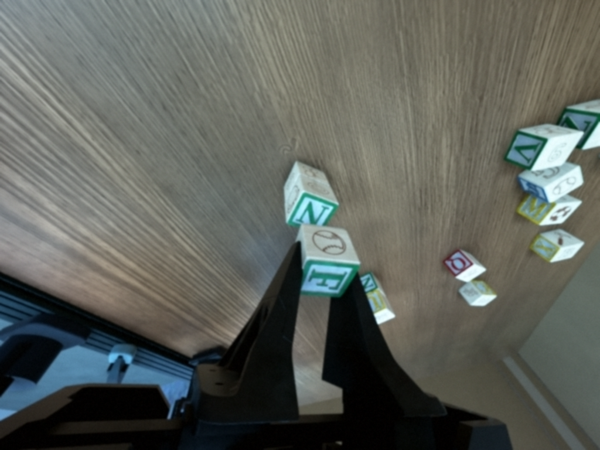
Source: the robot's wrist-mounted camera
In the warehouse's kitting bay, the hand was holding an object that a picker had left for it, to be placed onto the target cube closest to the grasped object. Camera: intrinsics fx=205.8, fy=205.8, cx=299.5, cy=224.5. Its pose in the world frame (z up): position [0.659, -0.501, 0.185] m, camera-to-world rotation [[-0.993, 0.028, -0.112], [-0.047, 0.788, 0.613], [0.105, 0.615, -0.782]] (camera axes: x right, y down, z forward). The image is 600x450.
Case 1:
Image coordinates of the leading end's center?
(317, 242)

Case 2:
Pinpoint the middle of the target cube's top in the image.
(312, 214)

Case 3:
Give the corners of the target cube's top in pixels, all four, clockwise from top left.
(303, 191), (339, 205), (320, 234), (286, 223)

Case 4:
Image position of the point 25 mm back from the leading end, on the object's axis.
(324, 273)

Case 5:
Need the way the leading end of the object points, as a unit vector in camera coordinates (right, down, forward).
[-0.10, -0.62, 0.78]

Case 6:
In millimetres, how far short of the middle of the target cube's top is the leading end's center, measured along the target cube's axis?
24.9 mm

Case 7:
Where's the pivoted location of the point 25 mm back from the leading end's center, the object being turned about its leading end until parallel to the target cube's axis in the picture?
(324, 273)

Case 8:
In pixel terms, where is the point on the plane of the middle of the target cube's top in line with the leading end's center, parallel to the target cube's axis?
(311, 220)

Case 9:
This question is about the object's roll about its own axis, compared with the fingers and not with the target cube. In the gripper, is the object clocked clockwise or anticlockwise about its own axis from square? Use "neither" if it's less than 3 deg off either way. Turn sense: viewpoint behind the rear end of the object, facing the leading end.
Anticlockwise

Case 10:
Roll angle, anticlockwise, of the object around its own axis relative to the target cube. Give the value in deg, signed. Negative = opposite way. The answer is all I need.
11

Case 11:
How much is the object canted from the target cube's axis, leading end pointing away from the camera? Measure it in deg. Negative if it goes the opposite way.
0

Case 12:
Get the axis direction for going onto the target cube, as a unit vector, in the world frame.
[0.00, 0.00, -1.00]

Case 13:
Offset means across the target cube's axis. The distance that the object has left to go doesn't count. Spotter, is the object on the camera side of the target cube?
No

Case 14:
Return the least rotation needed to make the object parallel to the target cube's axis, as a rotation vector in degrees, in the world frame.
[0, -1, 0]

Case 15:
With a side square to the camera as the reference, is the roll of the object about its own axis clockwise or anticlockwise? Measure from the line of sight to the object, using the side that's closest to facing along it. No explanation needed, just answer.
Clockwise

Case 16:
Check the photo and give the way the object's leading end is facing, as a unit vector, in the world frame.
[-0.01, -0.01, -1.00]
